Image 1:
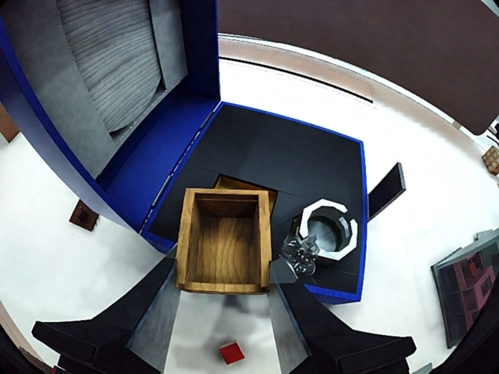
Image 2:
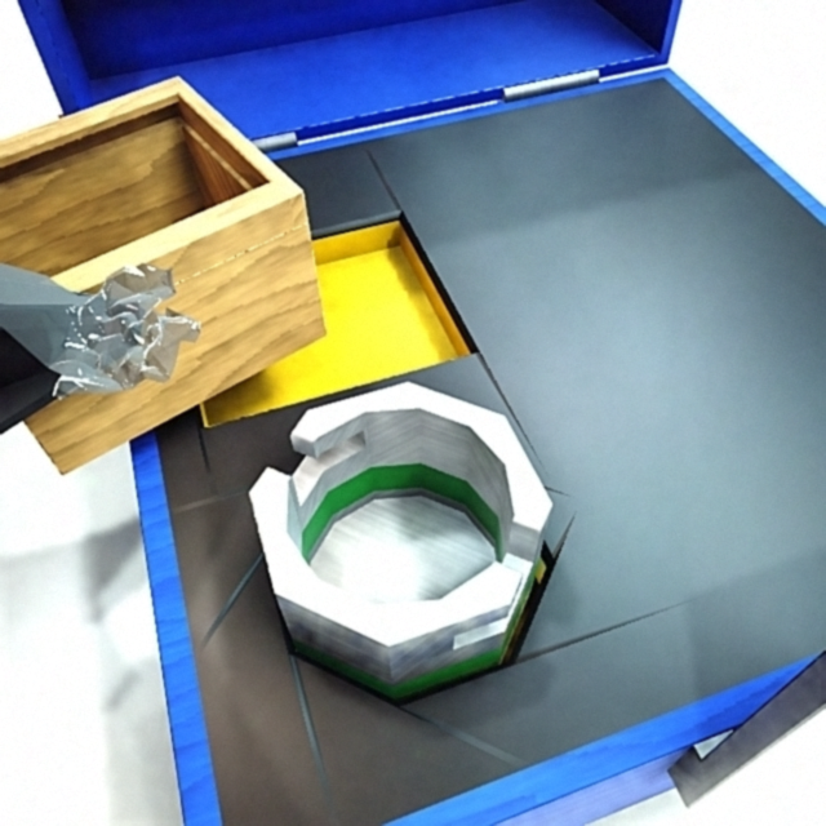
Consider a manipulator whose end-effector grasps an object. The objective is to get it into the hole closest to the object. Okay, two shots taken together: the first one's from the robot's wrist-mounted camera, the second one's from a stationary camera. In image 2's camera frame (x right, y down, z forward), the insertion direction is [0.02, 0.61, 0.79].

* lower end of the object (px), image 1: (226, 252)
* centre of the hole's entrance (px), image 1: (237, 212)
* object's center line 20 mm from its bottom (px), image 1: (225, 244)
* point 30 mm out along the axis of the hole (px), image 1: (238, 191)
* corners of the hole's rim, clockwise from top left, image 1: (219, 173), (278, 190), (258, 259), (190, 237)
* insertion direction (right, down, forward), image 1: [-0.07, 0.54, 0.84]
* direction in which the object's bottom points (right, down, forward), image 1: [-0.07, 0.53, 0.85]
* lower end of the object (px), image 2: (151, 330)
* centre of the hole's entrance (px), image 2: (312, 306)
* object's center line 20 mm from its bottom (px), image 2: (118, 252)
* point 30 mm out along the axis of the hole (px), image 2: (292, 190)
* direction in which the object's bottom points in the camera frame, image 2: [0.02, 0.61, 0.79]
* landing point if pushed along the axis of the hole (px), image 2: (162, 356)
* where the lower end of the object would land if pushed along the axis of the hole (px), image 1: (226, 255)
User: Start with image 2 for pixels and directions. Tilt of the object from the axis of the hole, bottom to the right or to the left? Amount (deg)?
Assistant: 0°
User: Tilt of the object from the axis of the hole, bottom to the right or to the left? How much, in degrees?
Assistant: 0°
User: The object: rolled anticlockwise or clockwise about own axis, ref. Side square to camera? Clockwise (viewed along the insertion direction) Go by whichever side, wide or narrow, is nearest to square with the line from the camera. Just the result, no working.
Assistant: anticlockwise
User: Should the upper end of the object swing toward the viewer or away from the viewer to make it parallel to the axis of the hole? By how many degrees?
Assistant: 0°
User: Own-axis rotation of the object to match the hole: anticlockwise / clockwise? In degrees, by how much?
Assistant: 17° clockwise
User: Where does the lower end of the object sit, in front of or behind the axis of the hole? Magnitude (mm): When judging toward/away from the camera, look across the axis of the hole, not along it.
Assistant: 3.5 mm in front
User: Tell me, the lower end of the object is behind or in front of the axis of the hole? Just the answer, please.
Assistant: in front
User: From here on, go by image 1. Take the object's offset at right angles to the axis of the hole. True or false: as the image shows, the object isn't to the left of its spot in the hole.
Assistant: False
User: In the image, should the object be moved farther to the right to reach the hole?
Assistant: Yes
